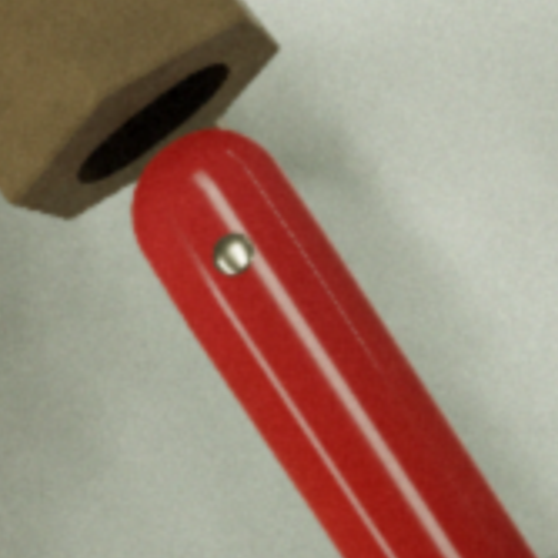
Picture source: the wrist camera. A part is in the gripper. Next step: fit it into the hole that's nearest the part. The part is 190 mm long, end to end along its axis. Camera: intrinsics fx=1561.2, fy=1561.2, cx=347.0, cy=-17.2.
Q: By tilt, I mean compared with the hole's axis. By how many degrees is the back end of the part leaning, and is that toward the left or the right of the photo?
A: 3°, toward the left.

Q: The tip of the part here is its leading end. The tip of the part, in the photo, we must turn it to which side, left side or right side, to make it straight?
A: left

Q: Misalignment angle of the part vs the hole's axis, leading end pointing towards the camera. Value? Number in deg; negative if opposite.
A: -10

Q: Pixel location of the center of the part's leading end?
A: [172, 148]

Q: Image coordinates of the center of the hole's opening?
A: [154, 123]

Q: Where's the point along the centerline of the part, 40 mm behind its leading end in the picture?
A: [369, 451]

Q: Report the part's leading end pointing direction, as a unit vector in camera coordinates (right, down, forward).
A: [-0.55, -0.71, 0.44]

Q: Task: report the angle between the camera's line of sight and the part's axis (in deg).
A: 65°

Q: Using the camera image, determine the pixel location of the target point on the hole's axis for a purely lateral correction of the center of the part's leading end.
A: [174, 151]

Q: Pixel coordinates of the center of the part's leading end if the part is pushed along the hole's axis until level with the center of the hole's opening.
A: [151, 120]
